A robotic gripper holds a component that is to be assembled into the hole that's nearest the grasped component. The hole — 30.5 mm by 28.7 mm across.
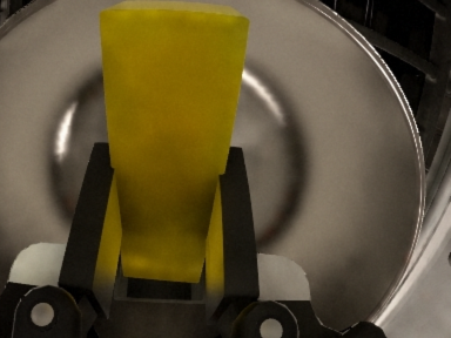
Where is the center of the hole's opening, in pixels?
[161, 262]

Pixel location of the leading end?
[163, 252]

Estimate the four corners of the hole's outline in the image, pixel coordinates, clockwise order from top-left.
[124, 227], [201, 231], [203, 300], [117, 296]

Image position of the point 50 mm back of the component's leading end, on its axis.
[170, 128]

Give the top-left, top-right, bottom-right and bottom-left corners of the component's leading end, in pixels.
[133, 225], [199, 231], [198, 284], [123, 277]

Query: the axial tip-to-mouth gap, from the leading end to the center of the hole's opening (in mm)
4.0 mm

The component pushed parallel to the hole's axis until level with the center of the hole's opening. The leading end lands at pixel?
[163, 257]

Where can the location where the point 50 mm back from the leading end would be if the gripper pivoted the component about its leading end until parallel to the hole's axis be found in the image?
[172, 150]

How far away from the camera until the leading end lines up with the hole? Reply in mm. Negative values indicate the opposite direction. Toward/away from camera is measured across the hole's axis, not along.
-2.0

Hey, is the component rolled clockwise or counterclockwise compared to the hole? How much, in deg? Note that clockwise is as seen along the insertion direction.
clockwise, 3°

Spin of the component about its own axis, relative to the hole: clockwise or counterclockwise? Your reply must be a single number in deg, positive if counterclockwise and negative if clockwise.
-3

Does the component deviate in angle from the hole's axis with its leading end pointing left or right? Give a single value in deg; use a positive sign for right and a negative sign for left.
1

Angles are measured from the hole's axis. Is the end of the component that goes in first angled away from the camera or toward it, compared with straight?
toward

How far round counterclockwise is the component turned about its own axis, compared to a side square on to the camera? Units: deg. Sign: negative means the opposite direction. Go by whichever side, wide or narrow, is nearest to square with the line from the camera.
-2
